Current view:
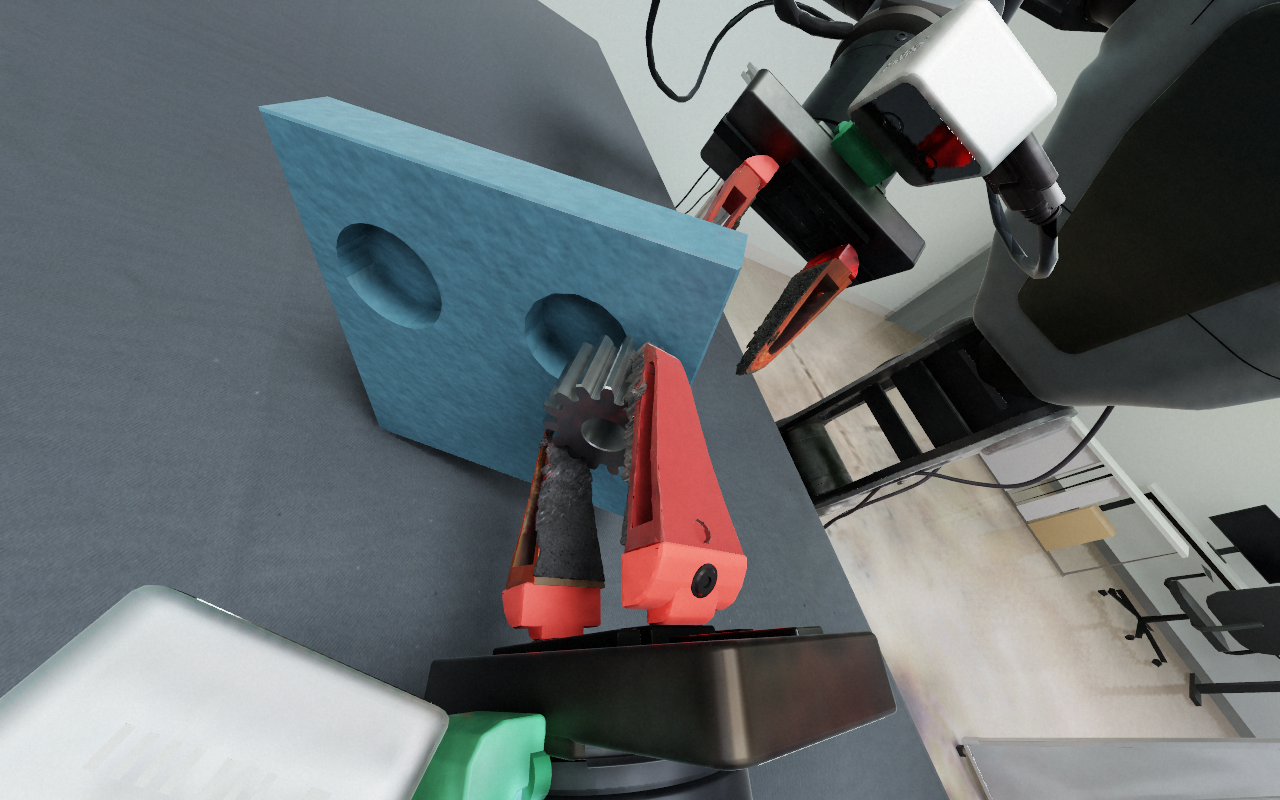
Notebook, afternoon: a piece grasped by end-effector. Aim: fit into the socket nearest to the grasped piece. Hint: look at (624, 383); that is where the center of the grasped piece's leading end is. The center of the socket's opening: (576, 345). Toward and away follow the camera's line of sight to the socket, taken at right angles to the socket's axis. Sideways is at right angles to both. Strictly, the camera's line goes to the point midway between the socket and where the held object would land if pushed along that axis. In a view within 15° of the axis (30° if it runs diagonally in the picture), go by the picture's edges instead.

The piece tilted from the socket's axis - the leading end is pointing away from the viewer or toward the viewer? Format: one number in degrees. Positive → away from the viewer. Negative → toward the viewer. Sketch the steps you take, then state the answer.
Leading end at (624, 383)
20 mm back along its center line: (609, 423)
If it were straight, that would be at (607, 421)
The difference has a component of 0.6 px away from the viewer
At about 2.03 px/mm, that's 0.6 / 2.03 = 0.3 mm
Its rear end leans asin(0.3 / 20) = 1° that way, so its leading end points toward the viewer
Final answer: -1
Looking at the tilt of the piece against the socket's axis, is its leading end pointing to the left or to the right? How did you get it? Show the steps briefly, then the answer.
Leading end at (624, 383)
20 mm back along its center line: (609, 423)
If it were straight, that would be at (607, 421)
The difference has a component of 3.0 px to the right
At about 3.06 px/mm, that's 3.0 / 3.06 = 1.0 mm
Its rear end leans asin(1.0 / 20) = 3° that way, so its leading end points to the left
Final answer: Left
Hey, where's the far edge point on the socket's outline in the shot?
(560, 380)
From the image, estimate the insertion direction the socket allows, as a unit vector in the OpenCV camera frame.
[0.26, -0.65, 0.71]
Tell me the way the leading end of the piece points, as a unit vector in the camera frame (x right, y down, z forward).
[0.22, -0.68, 0.70]
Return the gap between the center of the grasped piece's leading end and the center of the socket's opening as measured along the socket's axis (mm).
10.3
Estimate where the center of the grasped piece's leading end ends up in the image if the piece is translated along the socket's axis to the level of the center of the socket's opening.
(632, 366)
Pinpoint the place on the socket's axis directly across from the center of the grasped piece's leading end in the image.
(566, 361)
